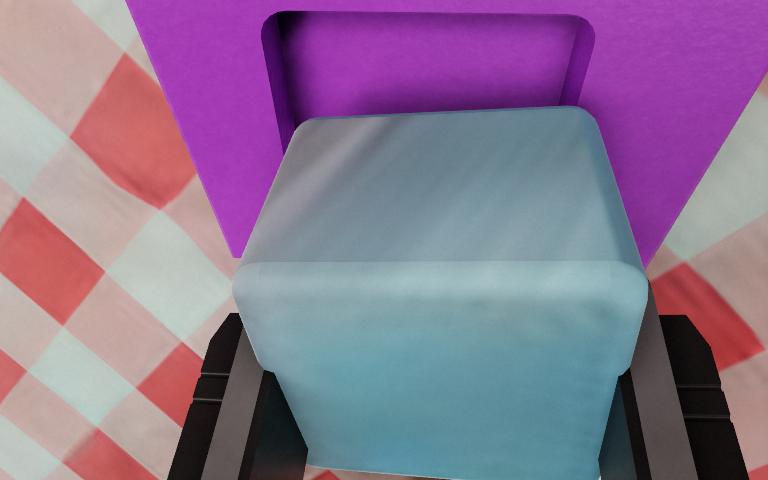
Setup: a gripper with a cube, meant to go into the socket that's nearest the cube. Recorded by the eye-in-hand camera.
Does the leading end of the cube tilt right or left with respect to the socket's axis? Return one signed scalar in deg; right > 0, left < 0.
+2

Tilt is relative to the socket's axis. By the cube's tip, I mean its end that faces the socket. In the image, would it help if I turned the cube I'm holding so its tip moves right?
No

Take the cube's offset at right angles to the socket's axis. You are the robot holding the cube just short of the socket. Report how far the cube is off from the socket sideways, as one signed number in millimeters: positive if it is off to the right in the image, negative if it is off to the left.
+5 mm

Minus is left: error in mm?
5 mm

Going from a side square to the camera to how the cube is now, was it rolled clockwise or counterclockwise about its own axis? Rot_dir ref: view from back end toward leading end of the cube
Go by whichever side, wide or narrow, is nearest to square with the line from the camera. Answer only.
counterclockwise

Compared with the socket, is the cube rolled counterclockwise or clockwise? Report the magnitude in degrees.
counterclockwise, 6 degrees

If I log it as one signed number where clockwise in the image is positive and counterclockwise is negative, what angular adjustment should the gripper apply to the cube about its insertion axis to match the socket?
6°

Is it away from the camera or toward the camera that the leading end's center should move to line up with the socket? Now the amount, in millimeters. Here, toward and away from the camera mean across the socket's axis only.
toward, 13 mm

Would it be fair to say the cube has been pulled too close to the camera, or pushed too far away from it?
pushed

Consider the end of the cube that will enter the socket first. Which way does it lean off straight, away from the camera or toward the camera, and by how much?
Away from the camera, 10°

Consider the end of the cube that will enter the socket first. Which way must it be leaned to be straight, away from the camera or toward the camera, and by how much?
Toward the camera, 10°
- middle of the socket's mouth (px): (419, 146)
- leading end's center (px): (444, 226)
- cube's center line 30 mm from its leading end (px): (438, 350)
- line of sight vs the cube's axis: 41 degrees
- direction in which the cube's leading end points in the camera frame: [0.11, -0.67, 0.73]
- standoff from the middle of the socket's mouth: 9 mm
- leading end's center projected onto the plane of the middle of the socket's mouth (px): (444, 191)
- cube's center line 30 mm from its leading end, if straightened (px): (443, 368)
